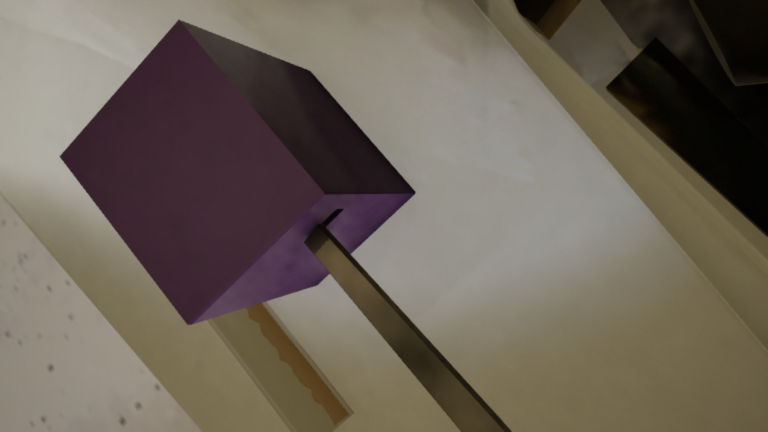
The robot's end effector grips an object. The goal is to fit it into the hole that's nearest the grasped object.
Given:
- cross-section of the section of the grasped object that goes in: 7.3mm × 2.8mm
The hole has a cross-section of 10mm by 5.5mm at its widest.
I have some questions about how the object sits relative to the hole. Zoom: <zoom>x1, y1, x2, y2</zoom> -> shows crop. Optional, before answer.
<zoom>250, 180, 390, 320</zoom>
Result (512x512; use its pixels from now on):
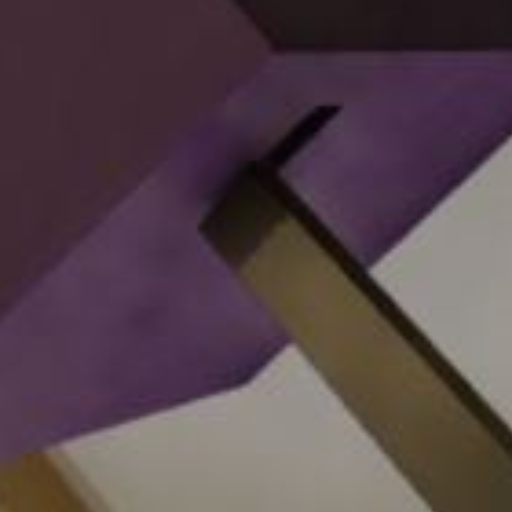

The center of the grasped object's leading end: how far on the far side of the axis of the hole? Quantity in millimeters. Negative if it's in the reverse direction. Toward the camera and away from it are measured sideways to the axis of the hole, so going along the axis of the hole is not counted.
-3.6

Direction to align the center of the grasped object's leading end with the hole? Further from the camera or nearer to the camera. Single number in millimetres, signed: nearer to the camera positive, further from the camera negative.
-3.6

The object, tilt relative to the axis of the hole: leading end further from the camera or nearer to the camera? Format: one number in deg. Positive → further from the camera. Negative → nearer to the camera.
11

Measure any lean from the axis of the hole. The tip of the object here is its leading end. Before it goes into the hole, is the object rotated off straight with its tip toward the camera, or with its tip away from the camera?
It's rotated with its tip away from the camera.

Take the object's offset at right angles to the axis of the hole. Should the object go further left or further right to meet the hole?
right

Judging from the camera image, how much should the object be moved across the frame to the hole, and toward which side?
4.1 mm toward the right

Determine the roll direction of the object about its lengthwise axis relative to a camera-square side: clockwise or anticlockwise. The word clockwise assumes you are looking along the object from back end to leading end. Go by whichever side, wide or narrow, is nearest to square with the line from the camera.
anticlockwise

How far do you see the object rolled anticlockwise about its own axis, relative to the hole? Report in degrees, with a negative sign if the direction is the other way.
7

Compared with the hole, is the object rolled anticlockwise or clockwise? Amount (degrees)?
anticlockwise, 7°

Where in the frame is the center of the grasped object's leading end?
x=231, y=194

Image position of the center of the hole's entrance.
x=280, y=155

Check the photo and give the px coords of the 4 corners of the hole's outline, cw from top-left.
x=212, y=206, x=316, y=106, x=346, y=104, x=245, y=201

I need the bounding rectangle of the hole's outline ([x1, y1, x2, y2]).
[212, 104, 346, 206]

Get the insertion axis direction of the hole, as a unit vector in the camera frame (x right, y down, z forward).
[-0.64, -0.75, 0.18]

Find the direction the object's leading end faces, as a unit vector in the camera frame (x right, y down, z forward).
[-0.64, -0.69, 0.35]

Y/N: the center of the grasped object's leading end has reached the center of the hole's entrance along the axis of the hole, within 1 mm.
yes

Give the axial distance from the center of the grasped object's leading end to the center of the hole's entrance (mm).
0.8 mm

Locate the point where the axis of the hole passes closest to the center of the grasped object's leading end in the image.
x=287, y=163

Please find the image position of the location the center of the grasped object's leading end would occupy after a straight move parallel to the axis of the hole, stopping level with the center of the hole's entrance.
x=224, y=185

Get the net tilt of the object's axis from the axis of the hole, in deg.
11°
